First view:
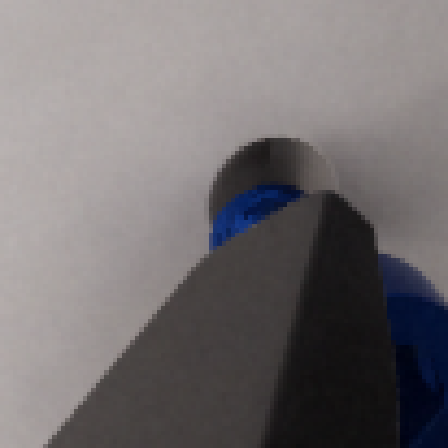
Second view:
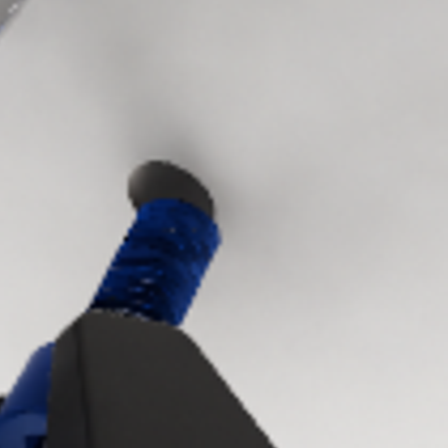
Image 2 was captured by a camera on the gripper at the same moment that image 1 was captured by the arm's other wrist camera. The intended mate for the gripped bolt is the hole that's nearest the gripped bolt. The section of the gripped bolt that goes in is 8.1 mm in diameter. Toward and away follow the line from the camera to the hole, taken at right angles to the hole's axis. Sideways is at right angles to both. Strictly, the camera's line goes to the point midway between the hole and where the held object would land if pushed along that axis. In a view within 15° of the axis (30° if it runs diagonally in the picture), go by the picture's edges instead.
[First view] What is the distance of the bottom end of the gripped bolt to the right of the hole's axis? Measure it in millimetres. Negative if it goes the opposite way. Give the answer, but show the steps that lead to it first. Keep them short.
Leading end at (267,237), hole at (274,202)
Gap along the axis ≈ 2.1 mm
Pushed straight in, it lands at (257,229)
Its miss has a component of 17.4 px to the left
Scale that way ≈ 13.98 px/mm
Offset = 17.4 / 13.98 = 1.2 mm
=> -1.2
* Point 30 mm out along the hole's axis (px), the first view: (442,329)
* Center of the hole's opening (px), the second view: (169,200)
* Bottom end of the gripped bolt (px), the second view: (179,227)
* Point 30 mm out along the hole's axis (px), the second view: (12,420)
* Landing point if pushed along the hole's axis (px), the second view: (188,213)
